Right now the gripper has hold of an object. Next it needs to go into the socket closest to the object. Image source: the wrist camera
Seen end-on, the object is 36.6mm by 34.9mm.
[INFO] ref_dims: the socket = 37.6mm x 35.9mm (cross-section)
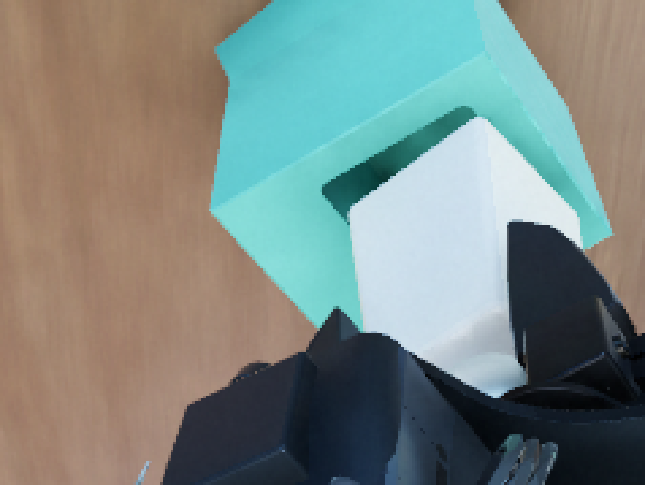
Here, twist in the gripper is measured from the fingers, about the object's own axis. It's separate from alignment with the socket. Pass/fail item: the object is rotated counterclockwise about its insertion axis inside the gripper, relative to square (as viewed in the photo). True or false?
True
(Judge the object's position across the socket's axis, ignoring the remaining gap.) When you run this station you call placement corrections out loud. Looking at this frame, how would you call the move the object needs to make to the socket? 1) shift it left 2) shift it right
1
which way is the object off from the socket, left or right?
right
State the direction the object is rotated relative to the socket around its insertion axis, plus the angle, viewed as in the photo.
counterclockwise, 8°
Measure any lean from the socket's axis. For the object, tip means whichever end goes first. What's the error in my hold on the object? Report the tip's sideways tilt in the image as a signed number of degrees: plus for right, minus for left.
2°
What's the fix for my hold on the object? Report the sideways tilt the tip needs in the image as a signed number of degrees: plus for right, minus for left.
-2°
